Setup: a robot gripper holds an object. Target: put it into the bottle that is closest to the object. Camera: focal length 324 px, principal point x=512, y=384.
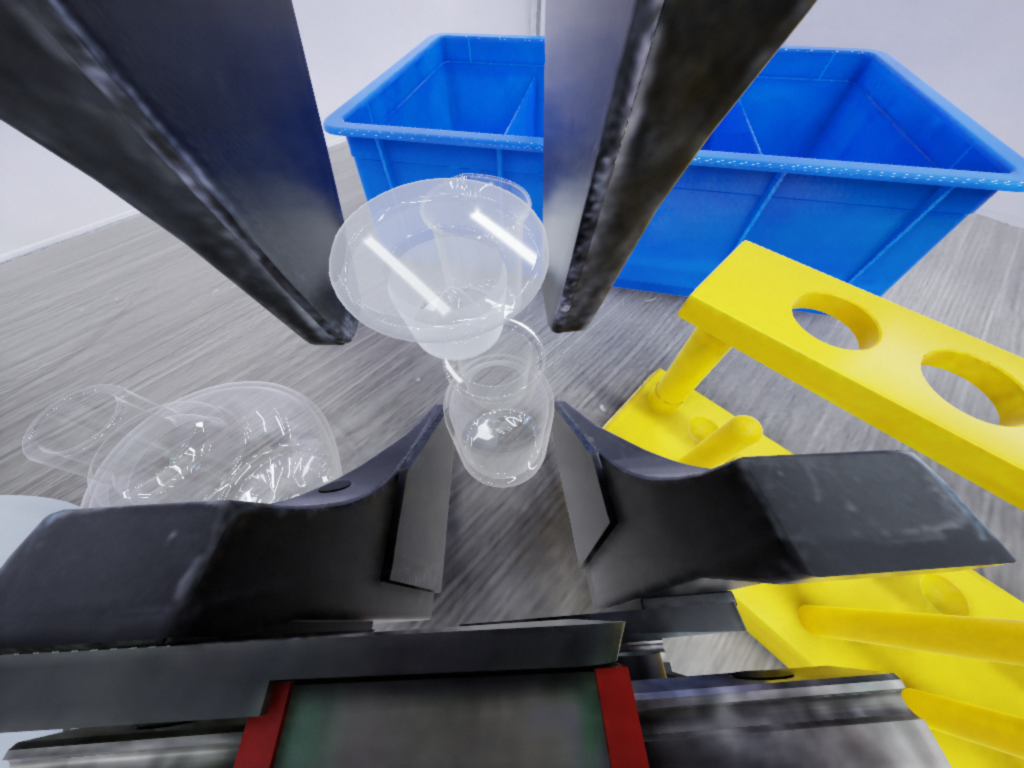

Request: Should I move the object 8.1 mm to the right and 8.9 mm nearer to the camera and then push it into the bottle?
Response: No. That move goes the wrong way. Swing the object's rear end 5° further from the camera, pivoting on its lower end. Shift the object 8.1 mm to the right and 8.9 mm further from the camera. Then slide it straight in.

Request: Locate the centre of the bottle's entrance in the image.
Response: x=493, y=353

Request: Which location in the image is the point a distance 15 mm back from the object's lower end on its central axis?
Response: x=447, y=273

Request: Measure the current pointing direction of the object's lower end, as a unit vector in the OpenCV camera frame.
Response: [0.00, 0.46, 0.89]

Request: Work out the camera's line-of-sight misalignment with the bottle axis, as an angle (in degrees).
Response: 38°

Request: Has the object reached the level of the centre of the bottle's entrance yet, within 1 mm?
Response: No

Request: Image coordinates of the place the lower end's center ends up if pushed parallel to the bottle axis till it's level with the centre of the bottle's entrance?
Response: x=471, y=380
